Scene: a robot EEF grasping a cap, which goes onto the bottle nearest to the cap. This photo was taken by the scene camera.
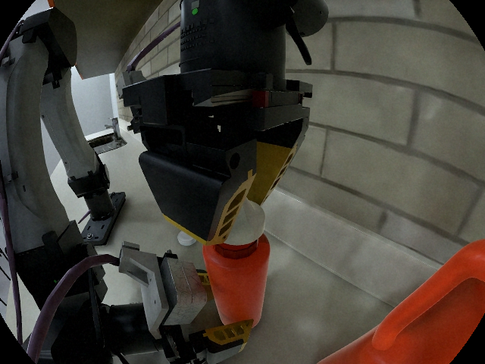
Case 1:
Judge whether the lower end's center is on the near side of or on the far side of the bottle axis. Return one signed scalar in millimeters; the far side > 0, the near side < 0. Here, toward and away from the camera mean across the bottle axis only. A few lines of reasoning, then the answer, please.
Lower end at (237, 226), bottle at (235, 234)
Gap along the axis ≈ 3.3 mm
Pushed straight on, it lands at (237, 229)
Its miss has a component of 4.4 px to the far side
Scale that way ≈ 0.88 px/mm
Offset = 4.4 / 0.88 = 5.0 mm
So: 5.0
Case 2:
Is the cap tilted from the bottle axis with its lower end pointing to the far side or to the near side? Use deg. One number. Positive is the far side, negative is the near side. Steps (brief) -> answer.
If it were straight, the cap would be seen about 49° from end-on
It's seen about 48° from end-on
Its tail end leans 49 - 48 = 1° to the near side, so its lower end points to the far side
So: 1
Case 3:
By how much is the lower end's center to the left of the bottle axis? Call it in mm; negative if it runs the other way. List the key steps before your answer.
Lower end at (237, 226), bottle at (235, 234)
Gap along the axis ≈ 3.3 mm
Pushed straight on, it lands at (237, 229)
Its miss has a component of 2.7 px right
Scale that way ≈ 1.33 px/mm
Offset = 2.7 / 1.33 = 2.0 mm
So: -2.0
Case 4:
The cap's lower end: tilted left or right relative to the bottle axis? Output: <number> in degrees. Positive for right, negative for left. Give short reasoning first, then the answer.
Lower end at (237, 226)
10 mm back along its center line: (237, 216)
If it were straight, that would be at (237, 216)
The difference has a component of 0.1 px left
At about 1.38 px/mm, that's 0.1 / 1.38 = 0.1 mm
Its tail end leans asin(0.1 / 10) = 1° that way, so its lower end points right
So: 1
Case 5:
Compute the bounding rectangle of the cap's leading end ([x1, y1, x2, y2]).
[211, 210, 264, 246]
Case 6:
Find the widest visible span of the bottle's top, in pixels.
46
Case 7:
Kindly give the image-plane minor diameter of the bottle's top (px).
31
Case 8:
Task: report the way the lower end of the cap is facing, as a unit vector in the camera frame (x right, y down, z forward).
[0.02, 0.87, 0.48]
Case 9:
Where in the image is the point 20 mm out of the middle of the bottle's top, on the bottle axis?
(234, 212)
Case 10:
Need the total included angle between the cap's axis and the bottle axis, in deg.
2
